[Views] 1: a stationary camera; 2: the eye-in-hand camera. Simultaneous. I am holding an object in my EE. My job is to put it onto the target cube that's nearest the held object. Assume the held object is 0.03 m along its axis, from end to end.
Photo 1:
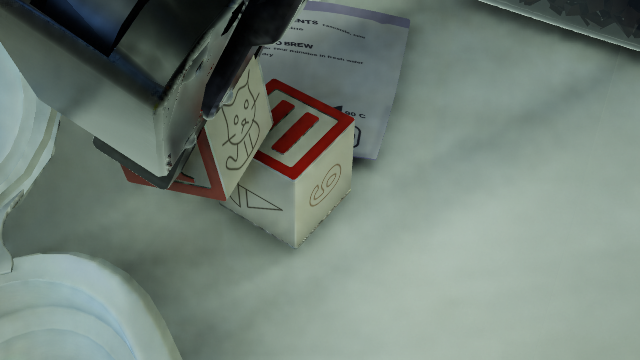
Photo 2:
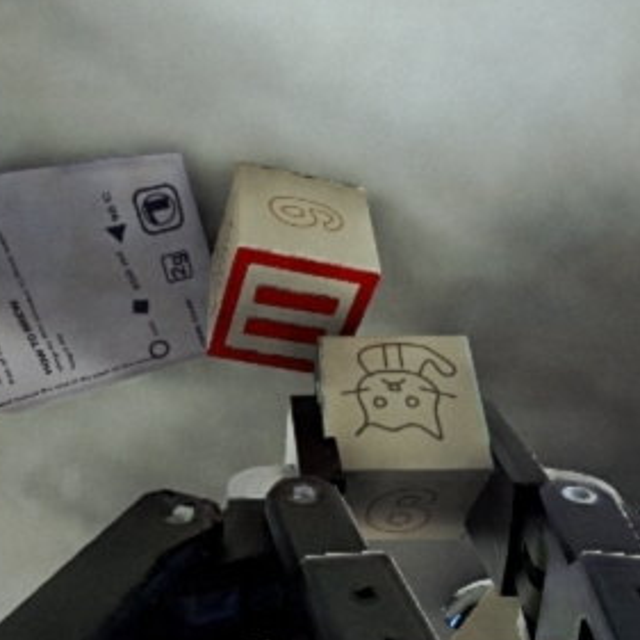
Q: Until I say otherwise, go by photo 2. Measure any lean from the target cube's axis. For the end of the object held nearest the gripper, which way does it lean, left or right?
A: left
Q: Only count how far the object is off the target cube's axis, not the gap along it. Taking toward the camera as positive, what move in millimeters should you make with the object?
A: 18.0 mm
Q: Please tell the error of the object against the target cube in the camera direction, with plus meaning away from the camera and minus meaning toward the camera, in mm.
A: +18.0 mm
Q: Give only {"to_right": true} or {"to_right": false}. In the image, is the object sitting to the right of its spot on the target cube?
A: {"to_right": true}
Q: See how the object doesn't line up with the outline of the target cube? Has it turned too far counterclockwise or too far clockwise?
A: counterclockwise
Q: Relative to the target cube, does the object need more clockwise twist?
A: Yes.
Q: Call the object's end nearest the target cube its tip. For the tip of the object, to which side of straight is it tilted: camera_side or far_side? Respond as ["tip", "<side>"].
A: ["tip", "camera_side"]
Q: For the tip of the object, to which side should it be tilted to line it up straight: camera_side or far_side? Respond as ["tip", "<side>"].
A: ["tip", "far_side"]
